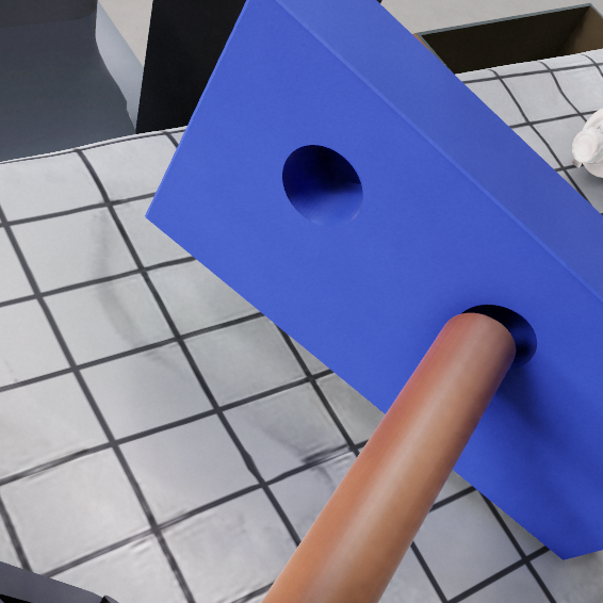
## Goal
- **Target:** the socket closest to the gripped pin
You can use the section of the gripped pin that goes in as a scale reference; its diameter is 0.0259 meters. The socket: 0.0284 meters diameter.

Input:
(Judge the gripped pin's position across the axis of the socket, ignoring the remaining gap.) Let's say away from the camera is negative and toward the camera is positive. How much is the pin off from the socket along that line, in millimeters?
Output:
-1.9 mm
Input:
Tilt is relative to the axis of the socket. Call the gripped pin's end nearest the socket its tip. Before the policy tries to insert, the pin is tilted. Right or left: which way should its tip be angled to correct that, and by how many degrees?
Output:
Left, 4 degrees
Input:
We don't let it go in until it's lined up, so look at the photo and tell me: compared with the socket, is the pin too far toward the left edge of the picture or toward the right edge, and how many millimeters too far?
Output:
Toward the left edge, 4.0 mm
